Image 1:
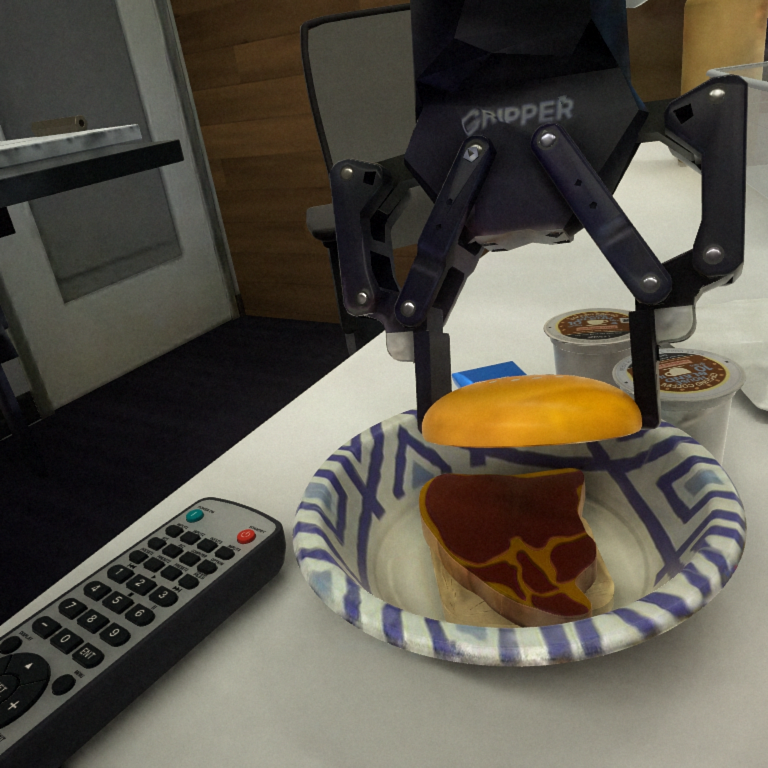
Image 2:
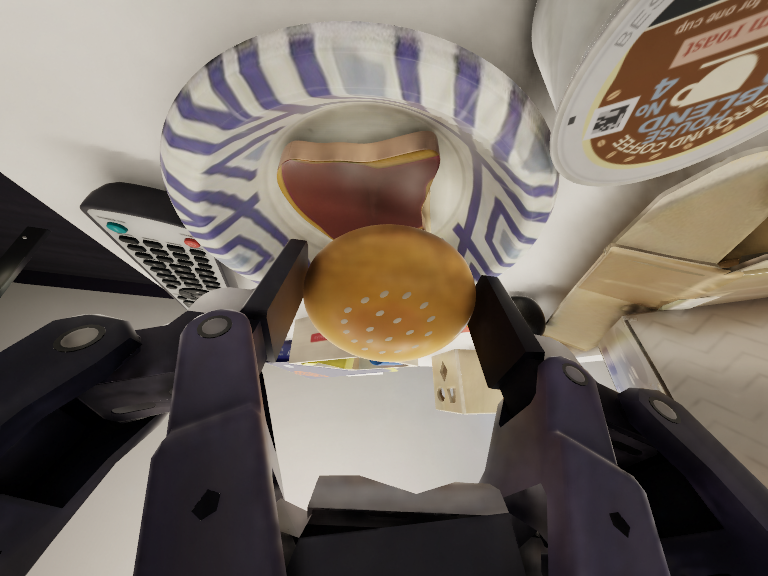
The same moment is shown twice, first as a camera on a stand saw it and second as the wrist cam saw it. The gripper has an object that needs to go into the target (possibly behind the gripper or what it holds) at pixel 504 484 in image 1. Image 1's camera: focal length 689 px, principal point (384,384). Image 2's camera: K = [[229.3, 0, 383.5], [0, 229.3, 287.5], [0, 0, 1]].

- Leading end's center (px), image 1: (528,434)
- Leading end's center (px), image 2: (388,298)
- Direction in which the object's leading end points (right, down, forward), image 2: [0.02, -0.67, 0.75]
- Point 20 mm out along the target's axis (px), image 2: (367,297)
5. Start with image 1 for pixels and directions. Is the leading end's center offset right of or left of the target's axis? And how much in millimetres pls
Right, 9 mm
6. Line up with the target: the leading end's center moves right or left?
Left
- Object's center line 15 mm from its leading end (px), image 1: (526,389)
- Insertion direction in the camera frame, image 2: [0.00, -0.91, 0.41]
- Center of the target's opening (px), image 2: (368,258)
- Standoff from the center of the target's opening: 20 mm
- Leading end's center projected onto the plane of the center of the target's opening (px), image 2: (388,259)
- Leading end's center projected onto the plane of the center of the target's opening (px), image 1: (531,484)
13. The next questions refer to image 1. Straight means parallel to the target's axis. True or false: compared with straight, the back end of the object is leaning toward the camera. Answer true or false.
false
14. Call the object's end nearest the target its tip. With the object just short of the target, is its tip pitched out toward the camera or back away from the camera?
Out toward the camera
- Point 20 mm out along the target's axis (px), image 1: (500,434)
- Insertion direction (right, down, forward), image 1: [0.14, 0.90, 0.42]
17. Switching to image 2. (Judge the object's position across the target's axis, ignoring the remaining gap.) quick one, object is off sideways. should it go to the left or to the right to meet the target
to the left
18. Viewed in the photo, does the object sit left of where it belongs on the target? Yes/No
No
